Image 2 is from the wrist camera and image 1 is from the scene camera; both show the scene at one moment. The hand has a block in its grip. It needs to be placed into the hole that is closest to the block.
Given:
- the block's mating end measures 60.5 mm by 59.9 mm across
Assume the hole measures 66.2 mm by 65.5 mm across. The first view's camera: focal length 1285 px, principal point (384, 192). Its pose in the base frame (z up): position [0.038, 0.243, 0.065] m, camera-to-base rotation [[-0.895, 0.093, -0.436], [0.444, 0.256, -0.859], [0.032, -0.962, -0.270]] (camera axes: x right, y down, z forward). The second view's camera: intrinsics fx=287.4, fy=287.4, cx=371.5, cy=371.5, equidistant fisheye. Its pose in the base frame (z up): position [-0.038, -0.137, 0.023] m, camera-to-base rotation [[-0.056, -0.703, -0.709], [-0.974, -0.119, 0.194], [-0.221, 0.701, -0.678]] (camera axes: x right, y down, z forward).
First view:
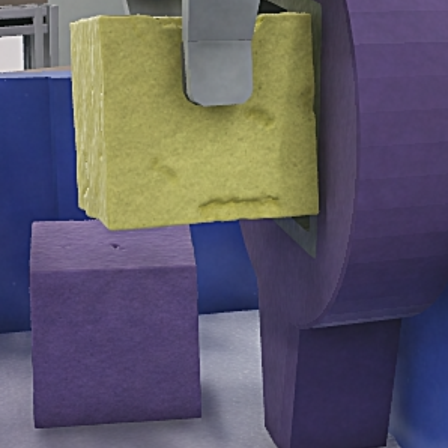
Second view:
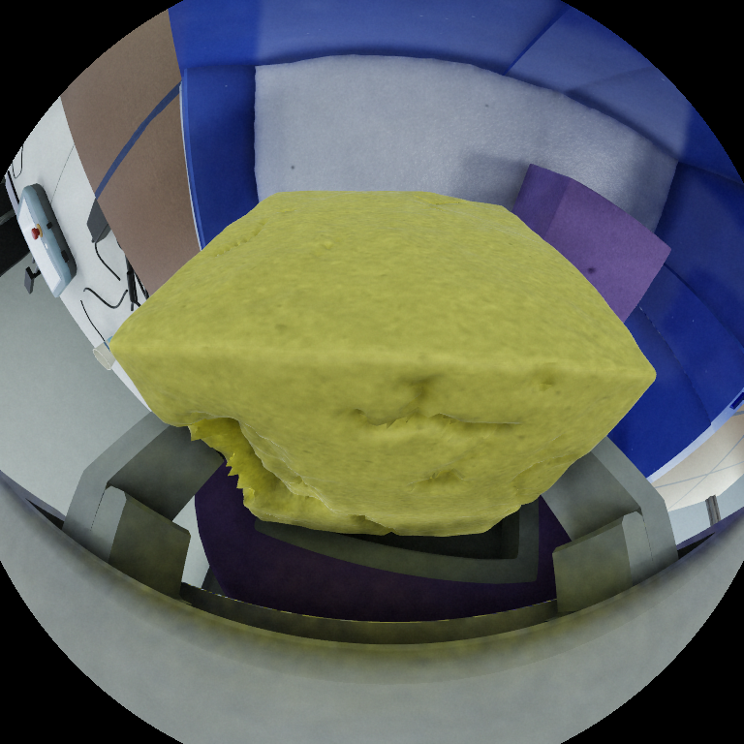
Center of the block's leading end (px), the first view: (287, 110)
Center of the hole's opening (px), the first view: (279, 108)
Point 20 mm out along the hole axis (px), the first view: (219, 111)
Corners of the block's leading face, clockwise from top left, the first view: (257, 17), (314, 11), (321, 215), (264, 195)
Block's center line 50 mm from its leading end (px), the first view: (128, 118)
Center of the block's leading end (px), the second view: (377, 437)
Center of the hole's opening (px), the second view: (420, 442)
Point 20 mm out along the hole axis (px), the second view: (432, 402)
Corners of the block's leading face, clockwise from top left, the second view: (301, 362), (459, 371), (484, 534), (259, 522)
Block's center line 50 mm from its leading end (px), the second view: (388, 288)
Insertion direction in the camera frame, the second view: [-0.02, 0.69, 0.72]
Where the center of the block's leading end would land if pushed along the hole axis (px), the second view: (377, 440)
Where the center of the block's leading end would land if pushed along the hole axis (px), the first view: (291, 110)

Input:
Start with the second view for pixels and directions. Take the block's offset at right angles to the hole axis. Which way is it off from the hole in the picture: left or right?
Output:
Left

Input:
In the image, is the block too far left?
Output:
Yes

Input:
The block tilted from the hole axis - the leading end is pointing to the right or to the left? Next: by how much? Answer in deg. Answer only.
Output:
0°

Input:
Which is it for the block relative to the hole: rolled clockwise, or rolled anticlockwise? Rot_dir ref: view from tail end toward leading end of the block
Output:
Anticlockwise

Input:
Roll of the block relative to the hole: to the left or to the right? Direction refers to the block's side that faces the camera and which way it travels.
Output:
Right

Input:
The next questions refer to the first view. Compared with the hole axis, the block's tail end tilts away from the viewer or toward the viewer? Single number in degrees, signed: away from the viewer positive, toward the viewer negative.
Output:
0

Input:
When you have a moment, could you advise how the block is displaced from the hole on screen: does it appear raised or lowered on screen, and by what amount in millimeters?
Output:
Lowered, 1 mm

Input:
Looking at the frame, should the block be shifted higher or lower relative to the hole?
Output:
Higher
